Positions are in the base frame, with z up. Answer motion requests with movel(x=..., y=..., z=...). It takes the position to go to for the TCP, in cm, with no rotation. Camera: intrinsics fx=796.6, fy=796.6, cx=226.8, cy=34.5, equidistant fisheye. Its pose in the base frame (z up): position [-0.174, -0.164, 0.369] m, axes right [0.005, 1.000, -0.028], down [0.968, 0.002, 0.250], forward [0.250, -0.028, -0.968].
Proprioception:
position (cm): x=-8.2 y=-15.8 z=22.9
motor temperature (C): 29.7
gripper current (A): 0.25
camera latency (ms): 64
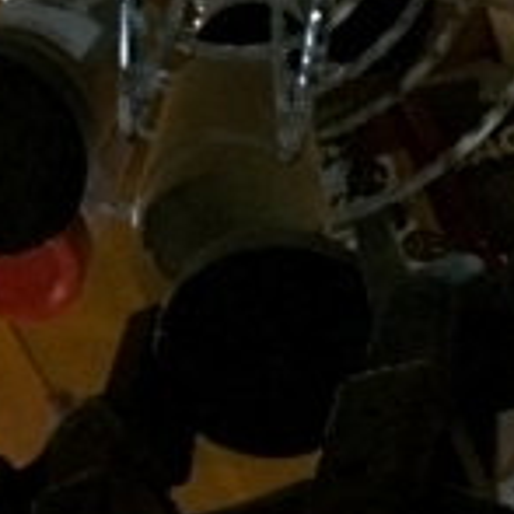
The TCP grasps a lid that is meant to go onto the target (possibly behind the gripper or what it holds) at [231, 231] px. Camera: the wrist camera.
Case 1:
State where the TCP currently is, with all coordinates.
x=-8.2 y=-15.8 z=22.9
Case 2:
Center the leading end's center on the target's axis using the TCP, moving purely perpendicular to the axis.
movel(x=-9.3, y=-16.7, z=22.9)
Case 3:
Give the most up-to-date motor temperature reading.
29.7 C
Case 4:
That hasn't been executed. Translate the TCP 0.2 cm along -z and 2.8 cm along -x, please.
movel(x=-11.0, y=-15.8, z=22.7)
